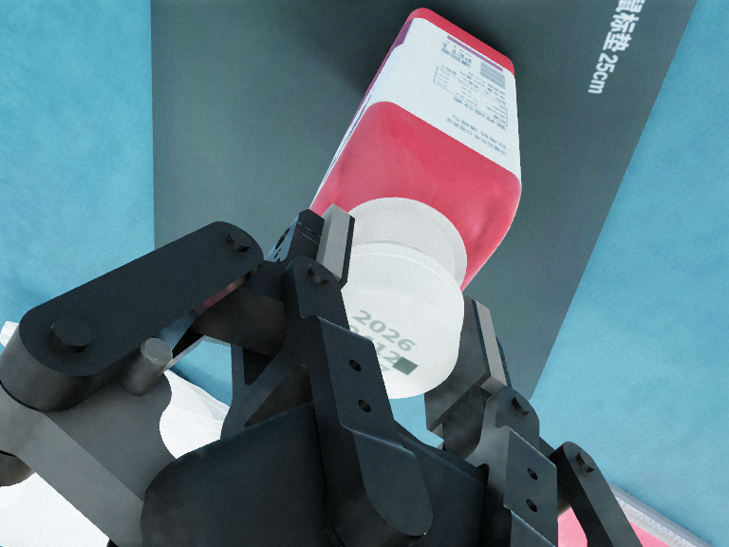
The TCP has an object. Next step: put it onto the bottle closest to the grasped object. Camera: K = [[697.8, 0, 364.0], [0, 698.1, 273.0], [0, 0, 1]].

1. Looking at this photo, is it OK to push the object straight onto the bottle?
No. Swing the object's back end 7° toward the camera, pivoting on its leading end. Then guide it straight on.
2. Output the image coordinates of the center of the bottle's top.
(388, 294)
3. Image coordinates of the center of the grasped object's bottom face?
(387, 302)
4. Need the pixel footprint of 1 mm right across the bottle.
3.7
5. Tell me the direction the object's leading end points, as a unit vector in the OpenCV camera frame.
[0.18, -0.64, 0.75]
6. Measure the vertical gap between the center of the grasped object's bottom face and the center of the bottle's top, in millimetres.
4 mm
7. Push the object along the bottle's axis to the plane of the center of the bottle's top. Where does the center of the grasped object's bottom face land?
(389, 295)
